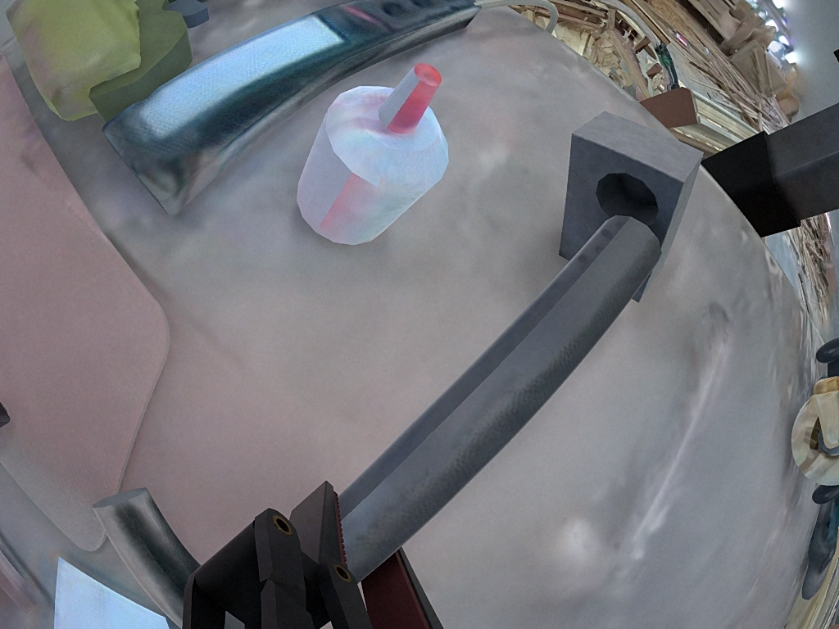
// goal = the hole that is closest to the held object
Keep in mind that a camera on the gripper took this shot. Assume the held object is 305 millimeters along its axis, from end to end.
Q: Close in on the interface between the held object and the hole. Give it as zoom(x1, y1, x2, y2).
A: zoom(480, 110, 780, 410)
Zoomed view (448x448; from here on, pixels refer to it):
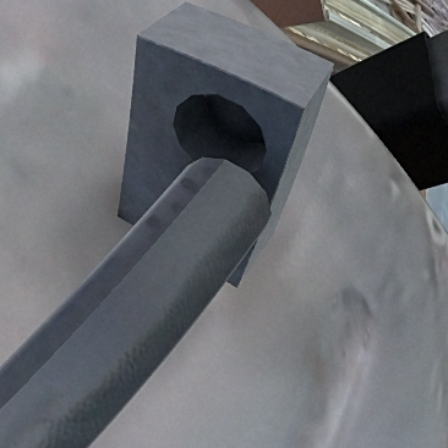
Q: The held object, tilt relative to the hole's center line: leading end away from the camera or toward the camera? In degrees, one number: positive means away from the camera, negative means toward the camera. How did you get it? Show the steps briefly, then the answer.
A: If it were straight, the held object would be seen about 42° from end-on
It's seen about 48° from end-on
Its tail end leans 48 - 42 = 6° away from the camera, so its leading end points toward the camera
=> -6
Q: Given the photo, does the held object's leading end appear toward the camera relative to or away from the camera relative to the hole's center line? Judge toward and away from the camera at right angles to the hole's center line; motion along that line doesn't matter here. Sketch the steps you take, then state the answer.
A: Leading end at [226, 195], hole at [218, 136]
Gap along the axis ≈ 13.8 mm
Pushed straight in, it lands at [240, 178]
Its miss has a component of 15.7 px away from the camera
Scale that way ≈ 1.92 px/mm
Offset = 15.7 / 1.92 = 8.2 mm
=> away
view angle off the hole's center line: 38°
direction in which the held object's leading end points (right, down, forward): [0.71, -0.66, 0.23]
